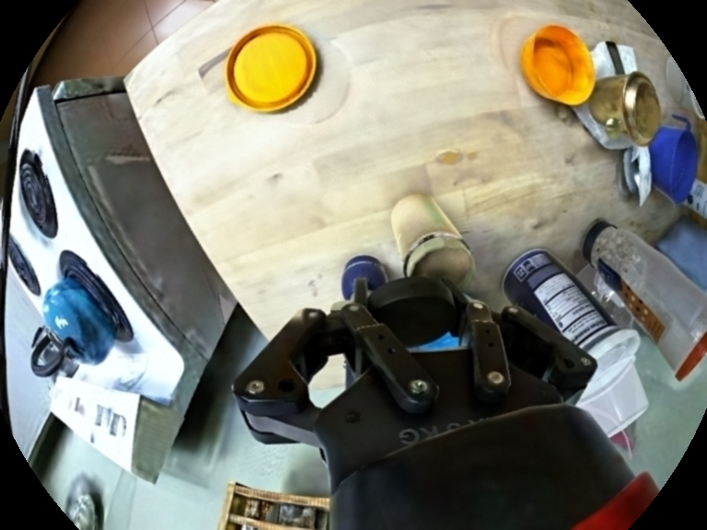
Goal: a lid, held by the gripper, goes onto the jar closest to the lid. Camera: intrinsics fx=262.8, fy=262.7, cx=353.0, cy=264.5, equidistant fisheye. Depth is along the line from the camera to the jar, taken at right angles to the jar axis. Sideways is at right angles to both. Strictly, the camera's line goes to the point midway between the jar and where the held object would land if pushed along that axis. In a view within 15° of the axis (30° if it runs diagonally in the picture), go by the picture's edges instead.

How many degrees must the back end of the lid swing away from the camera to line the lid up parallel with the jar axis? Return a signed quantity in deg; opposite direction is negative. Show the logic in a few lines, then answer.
Leading end at (408, 307)
10 mm back along its center line: (410, 321)
If it were straight, that would be at (411, 319)
The difference has a component of 2.1 px away from the camera
At about 1.29 px/mm, that's 2.1 / 1.29 = 1.6 mm
Its back end leans asin(1.6 / 10) = 9° that way, so its leading end points towards the camera
So: -9

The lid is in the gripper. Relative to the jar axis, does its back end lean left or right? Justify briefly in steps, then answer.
Leading end at (408, 307)
10 mm back along its center line: (410, 321)
If it were straight, that would be at (411, 319)
The difference has a component of 1.0 px left
At about 1.86 px/mm, that's 1.0 / 1.86 = 0.5 mm
Its back end leans asin(0.5 / 10) = 3° that way, so its leading end points right
So: left
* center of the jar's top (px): (443, 275)
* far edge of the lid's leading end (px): (418, 329)
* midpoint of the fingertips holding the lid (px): (401, 290)
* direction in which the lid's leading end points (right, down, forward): [0.02, -0.68, 0.73]
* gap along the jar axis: 20.8 mm
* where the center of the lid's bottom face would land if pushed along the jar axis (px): (404, 284)
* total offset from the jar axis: 25.0 mm
